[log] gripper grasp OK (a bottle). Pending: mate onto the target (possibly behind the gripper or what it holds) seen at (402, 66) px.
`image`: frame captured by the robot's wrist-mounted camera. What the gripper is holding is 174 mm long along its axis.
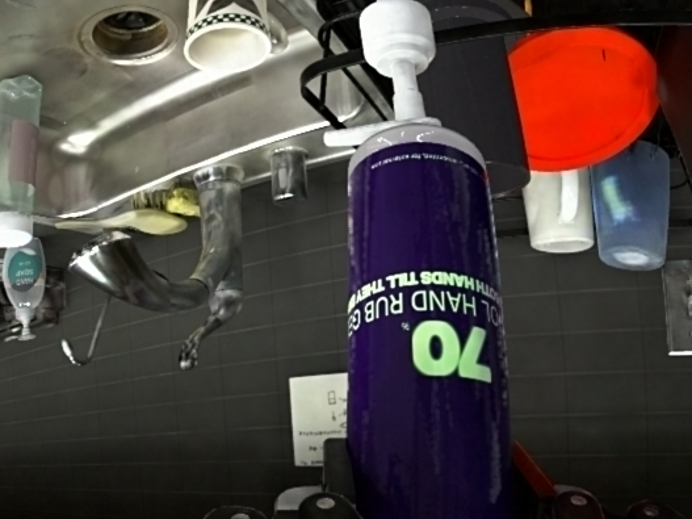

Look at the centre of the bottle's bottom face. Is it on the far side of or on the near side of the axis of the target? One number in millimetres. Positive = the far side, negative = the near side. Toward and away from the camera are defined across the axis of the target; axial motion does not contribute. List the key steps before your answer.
Leading end at [416, 163], target at [402, 66]
Gap along the axis ≈ 42.6 mm
Pushed straight on, it lands at [402, 66]
Its miss has a component of 0.8 px to the far side
Scale that way ≈ 1.4 px/mm
Offset = 0.8 / 1.4 = 0.6 mm
=> 0.6
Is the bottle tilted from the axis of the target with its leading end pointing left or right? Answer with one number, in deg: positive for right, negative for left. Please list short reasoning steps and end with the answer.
Leading end at [416, 163]
50 mm back along its center line: [424, 285]
If it were straight, that would be at [430, 300]
The difference has a component of 5.0 px left
At about 3.11 px/mm, that's 5.0 / 3.11 = 1.6 mm
Its back end leans asin(1.6 / 50) = 2° that way, so its leading end points right
=> 2
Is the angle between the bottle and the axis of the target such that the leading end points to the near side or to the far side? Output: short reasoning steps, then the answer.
If it were straight, the bottle would be seen about 66° from end-on
It's seen about 49° from end-on
Its back end leans 66 - 49 = 17° to the near side, so its leading end points to the far side
=> Far side
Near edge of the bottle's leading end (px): [411, 120]
